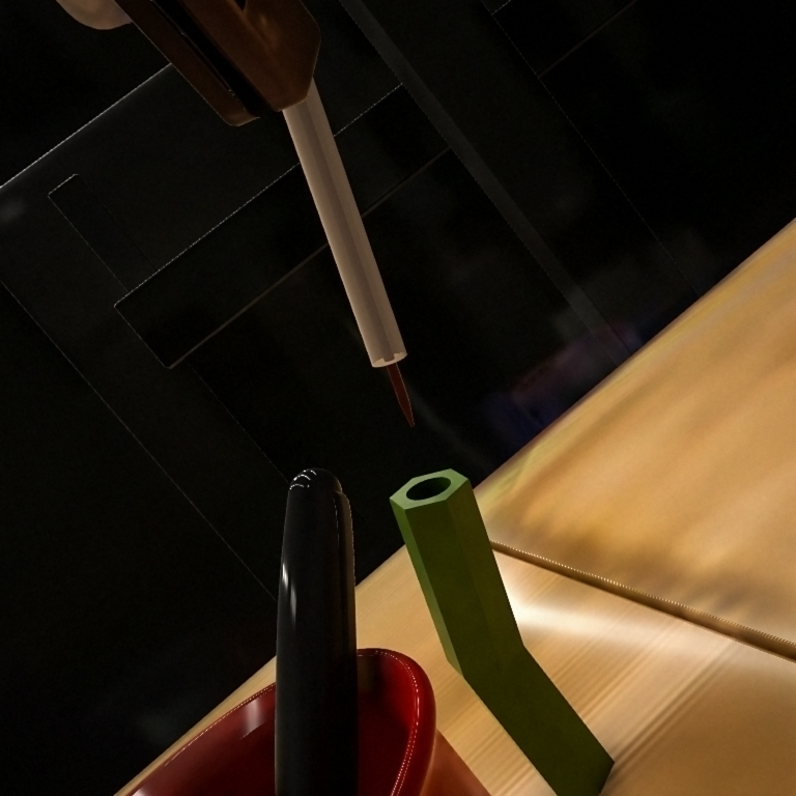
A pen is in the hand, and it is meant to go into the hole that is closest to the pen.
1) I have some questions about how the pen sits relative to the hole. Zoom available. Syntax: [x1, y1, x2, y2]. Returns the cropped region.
[310, 330, 530, 550]
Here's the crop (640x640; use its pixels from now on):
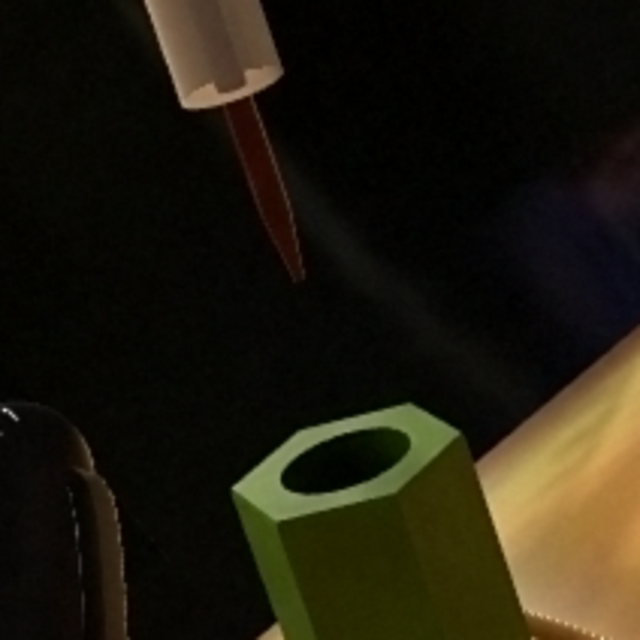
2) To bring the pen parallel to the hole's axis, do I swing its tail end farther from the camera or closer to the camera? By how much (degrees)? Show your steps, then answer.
If it were straight, the pen would be seen about 71° from end-on
It's seen about 72° from end-on
Its tail end leans 72 - 71 = 1° farther from the camera, so its leading end points closer to the camera
So: 1° closer
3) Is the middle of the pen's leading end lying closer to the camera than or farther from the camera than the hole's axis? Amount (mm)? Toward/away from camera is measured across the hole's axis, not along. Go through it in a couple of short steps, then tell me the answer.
Leading end at [299, 279], hole at [345, 460]
Gap along the axis ≈ 14.1 mm
Pushed straight in, it lands at [354, 440]
Its miss has a component of 15.8 px farther from the camera
Scale that way ≈ 5.0 px/mm
Offset = 15.8 / 5.0 = 3.2 mm
So: 3.2 mm farther
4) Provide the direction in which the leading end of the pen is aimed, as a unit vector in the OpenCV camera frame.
[0.31, 0.91, 0.28]
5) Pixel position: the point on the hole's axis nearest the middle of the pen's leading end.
[288, 297]
